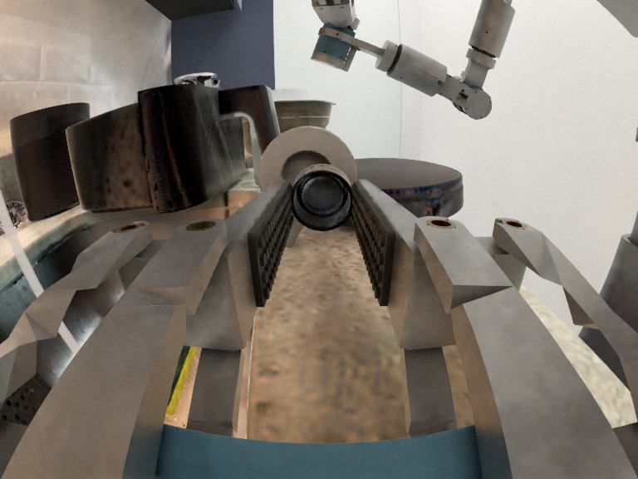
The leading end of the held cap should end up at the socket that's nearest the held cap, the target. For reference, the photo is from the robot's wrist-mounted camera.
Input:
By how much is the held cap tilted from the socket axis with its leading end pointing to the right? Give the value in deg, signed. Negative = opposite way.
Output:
0.5
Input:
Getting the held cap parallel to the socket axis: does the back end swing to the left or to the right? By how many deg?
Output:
Right, 0.5°
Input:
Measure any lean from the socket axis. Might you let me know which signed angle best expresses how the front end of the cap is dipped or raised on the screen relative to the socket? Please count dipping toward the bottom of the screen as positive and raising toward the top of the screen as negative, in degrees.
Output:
-3.7°
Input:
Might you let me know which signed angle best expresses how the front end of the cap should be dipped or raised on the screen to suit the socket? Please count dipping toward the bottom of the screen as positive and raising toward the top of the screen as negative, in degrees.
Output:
+3.7°
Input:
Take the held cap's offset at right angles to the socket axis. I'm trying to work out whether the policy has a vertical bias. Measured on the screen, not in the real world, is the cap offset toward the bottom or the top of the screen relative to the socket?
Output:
Bottom
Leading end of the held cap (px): (322, 191)
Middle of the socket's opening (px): (307, 176)
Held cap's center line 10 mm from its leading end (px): (322, 198)
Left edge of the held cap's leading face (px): (292, 191)
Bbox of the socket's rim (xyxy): [280, 150, 334, 202]
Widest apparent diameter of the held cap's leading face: 59 px
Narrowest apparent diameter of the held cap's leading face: 55 px
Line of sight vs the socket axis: 12.3°
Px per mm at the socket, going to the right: 1.8
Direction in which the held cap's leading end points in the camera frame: [0.01, -0.48, 0.88]
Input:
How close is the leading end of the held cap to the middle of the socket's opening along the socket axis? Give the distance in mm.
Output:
Can't tell exactly from nearly end-on: about 19 to 36 mm. A side view would settle it.
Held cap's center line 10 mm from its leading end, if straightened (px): (322, 197)
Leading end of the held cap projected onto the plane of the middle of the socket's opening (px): (322, 182)
